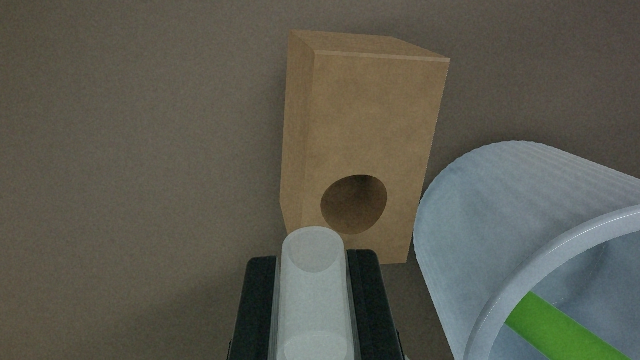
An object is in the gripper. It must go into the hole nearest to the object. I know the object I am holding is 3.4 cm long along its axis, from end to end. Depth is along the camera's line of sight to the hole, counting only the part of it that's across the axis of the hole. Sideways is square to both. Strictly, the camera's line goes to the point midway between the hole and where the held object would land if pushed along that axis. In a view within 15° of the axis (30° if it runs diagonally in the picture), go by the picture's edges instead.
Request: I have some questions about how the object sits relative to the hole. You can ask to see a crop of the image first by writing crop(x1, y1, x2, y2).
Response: crop(170, 30, 500, 360)
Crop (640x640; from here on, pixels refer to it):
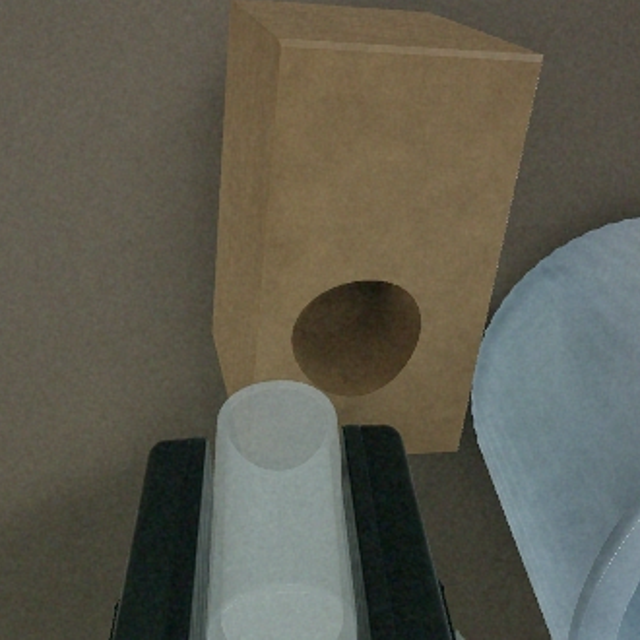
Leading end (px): (277, 428)
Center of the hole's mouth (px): (357, 338)
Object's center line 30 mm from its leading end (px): (282, 608)
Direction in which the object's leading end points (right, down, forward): [-0.03, -0.44, 0.90]
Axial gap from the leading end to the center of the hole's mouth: 2.6 mm
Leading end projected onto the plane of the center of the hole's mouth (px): (274, 417)
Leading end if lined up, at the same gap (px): (363, 348)

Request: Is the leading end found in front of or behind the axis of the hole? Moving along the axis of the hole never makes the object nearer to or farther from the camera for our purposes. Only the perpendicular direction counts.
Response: Behind

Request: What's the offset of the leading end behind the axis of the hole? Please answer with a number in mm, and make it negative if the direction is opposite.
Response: 6.2

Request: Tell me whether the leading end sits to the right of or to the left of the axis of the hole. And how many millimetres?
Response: Left, 14.4 mm

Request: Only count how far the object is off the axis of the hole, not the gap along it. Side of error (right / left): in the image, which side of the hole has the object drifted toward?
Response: Left

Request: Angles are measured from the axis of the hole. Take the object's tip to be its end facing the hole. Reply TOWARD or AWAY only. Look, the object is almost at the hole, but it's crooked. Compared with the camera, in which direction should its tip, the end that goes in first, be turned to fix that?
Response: TOWARD

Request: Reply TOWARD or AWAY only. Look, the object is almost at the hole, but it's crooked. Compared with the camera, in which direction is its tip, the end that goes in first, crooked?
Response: AWAY

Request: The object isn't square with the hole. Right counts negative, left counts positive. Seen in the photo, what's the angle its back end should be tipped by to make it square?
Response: -9°

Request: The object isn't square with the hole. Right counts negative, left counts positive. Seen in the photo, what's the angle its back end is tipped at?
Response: 9°
